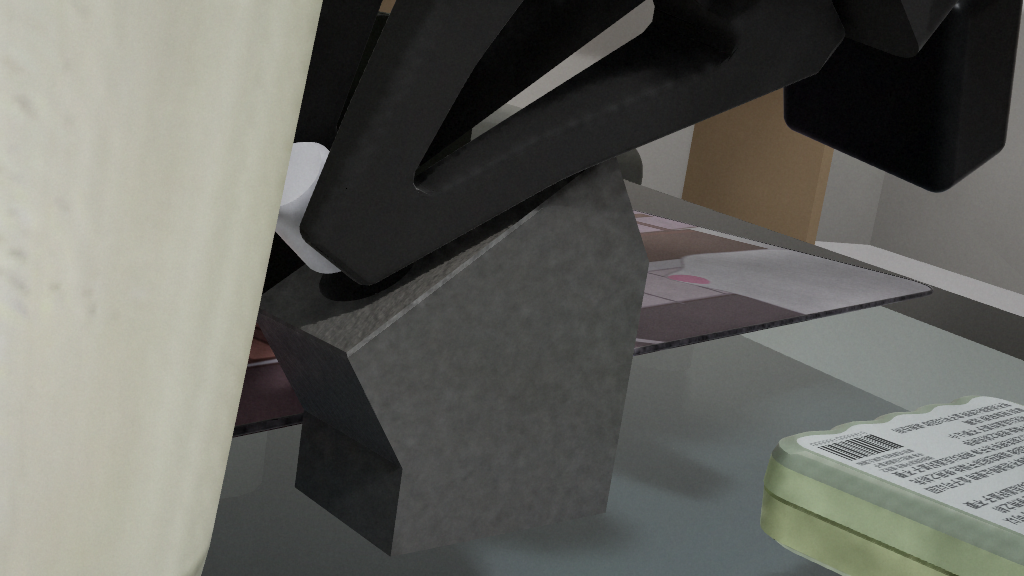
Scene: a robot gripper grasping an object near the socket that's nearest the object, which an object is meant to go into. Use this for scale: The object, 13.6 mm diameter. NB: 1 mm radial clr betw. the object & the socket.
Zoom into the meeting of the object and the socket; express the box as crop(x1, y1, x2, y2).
crop(210, 140, 460, 390)
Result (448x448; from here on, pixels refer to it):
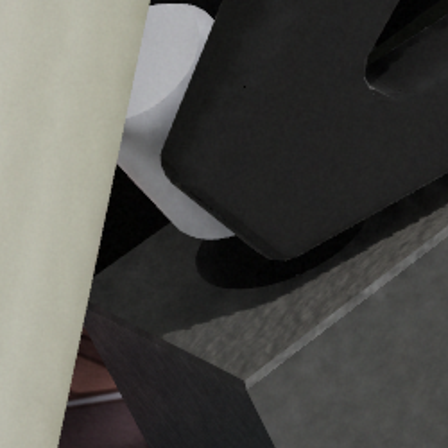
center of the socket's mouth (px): (282, 232)
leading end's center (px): (236, 168)
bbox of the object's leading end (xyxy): [165, 100, 309, 239]
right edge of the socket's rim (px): (368, 192)
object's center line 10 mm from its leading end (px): (168, 95)
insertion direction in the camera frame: [0.31, 0.79, 0.52]
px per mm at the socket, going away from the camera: 5.8
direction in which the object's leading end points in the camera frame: [0.42, 0.53, 0.74]
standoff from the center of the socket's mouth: 7.8 mm
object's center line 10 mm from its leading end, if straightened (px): (187, 63)
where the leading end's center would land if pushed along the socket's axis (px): (273, 246)
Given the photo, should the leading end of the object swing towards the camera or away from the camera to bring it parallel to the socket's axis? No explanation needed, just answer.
towards
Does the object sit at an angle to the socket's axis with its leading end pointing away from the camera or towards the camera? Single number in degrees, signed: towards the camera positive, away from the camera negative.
-16
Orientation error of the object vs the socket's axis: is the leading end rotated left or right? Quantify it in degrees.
right, 13°
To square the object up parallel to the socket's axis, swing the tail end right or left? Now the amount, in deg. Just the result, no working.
right, 13°
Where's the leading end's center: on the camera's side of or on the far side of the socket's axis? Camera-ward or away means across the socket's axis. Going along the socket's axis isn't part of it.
camera's side
